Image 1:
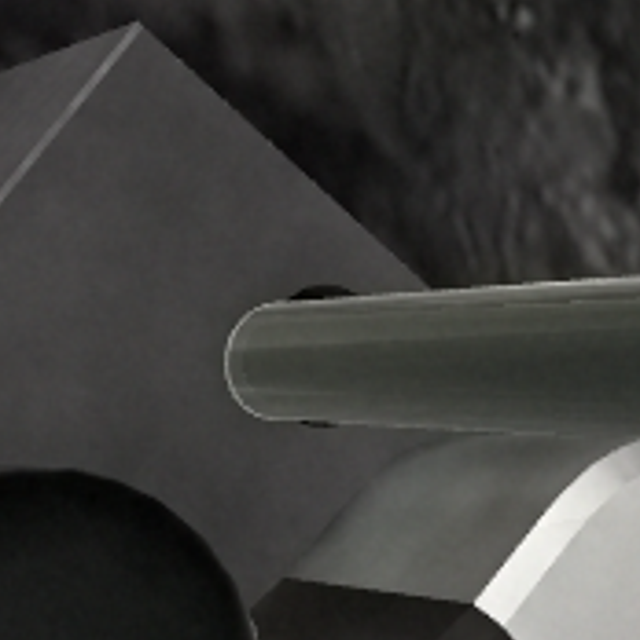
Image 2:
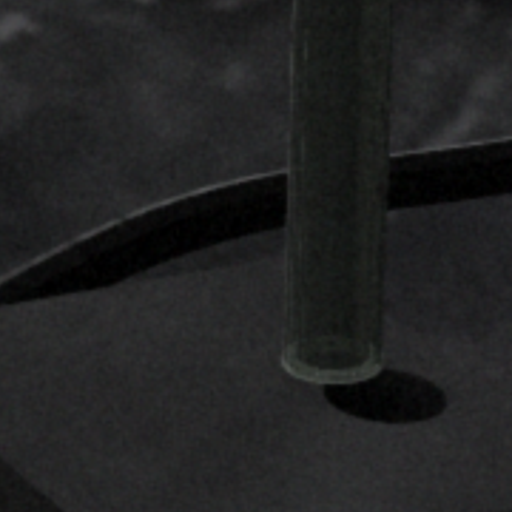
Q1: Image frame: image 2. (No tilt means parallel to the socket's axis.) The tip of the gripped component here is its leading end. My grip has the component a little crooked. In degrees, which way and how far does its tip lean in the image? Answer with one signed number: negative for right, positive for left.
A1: -4°
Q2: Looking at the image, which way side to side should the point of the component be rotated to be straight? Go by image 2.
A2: Left
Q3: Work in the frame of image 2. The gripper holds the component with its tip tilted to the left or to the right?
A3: The tip is tilted to the right.
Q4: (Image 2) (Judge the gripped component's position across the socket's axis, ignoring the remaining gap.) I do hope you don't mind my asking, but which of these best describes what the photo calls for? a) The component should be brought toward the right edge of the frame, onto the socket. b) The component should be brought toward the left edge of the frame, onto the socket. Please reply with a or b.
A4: a
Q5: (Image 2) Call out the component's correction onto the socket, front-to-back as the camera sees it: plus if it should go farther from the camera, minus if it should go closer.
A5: -1.3 mm
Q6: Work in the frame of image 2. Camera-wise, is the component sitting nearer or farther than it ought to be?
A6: farther
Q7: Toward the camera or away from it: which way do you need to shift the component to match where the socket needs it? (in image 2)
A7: Toward
